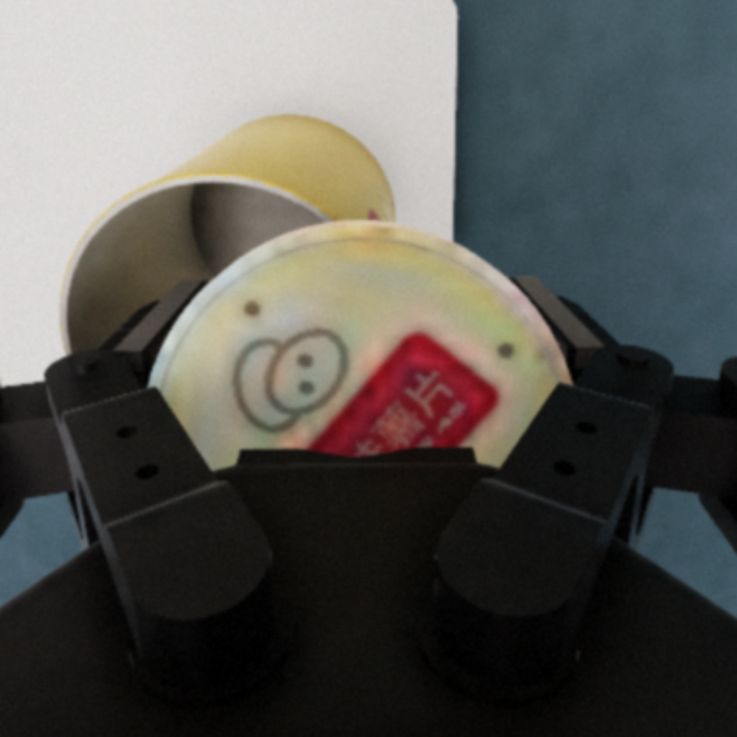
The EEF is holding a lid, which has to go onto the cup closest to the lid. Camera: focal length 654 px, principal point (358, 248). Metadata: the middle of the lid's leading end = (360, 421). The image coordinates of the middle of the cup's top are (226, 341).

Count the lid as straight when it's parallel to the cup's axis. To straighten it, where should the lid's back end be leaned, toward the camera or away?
It should be leaned away from the camera.
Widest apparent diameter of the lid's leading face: 405 px
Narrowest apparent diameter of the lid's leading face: 386 px
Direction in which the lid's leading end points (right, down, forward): [-0.01, -0.13, 0.99]
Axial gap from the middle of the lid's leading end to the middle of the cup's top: 15.5 mm
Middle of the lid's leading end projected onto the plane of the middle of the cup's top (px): (364, 376)
